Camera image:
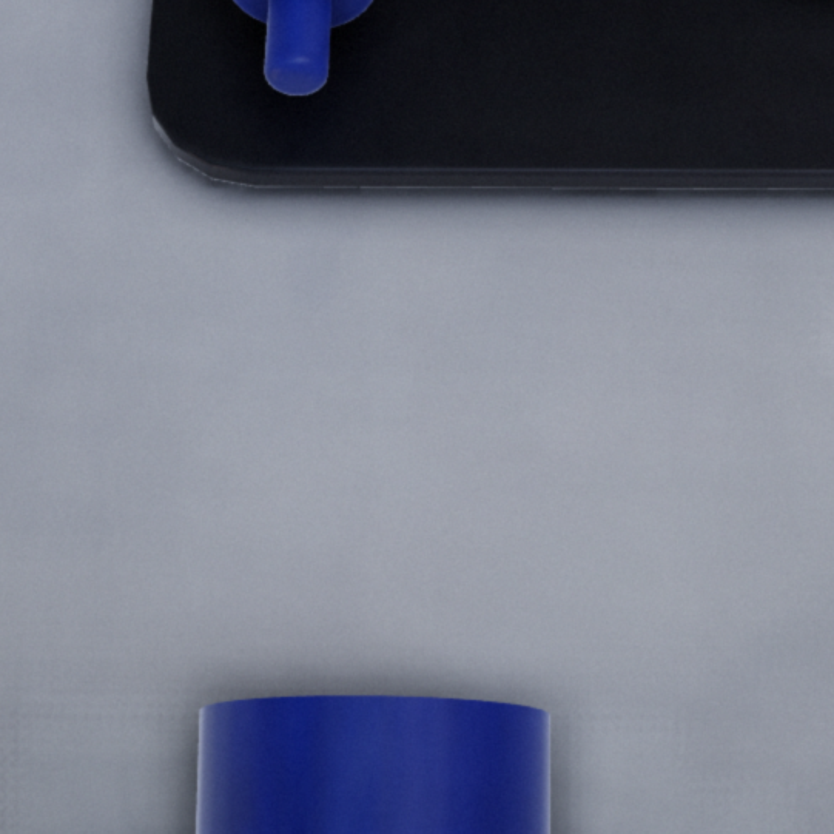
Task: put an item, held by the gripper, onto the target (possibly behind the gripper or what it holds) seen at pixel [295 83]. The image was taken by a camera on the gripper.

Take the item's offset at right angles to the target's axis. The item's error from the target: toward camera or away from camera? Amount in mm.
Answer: Toward camera, 2.5 mm.
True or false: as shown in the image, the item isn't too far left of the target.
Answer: True
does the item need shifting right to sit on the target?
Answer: no
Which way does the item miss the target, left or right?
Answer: right
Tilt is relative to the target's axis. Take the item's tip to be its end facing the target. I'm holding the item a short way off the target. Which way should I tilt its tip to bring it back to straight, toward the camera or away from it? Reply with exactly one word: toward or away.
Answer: away
